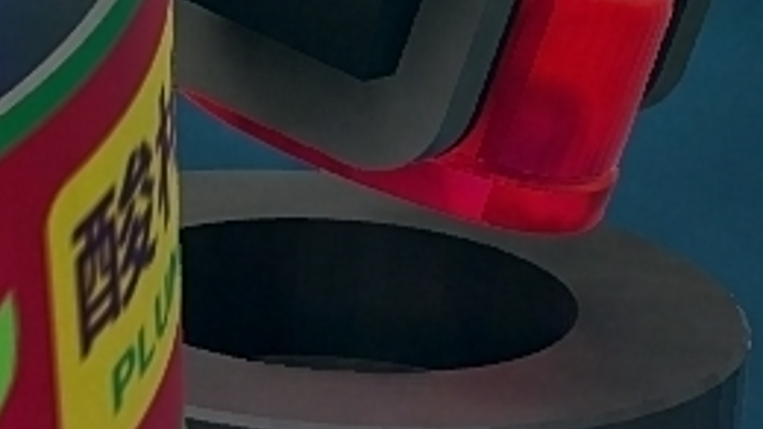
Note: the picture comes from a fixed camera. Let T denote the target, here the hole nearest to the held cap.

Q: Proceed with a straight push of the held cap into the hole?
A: Not yet. Tilt the held cap's back end 16° to the left and 3° toward the viewer, pivoting on its leading end. Shift the held cap 2 mm to the left. Then push it straight in.
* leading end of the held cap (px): x=377, y=136
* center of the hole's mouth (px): x=338, y=292
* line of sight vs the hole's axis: 72°
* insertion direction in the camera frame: [-0.08, 0.94, 0.34]
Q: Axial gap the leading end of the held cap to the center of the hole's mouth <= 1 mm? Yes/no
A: no
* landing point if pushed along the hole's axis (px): x=364, y=295
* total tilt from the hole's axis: 16°
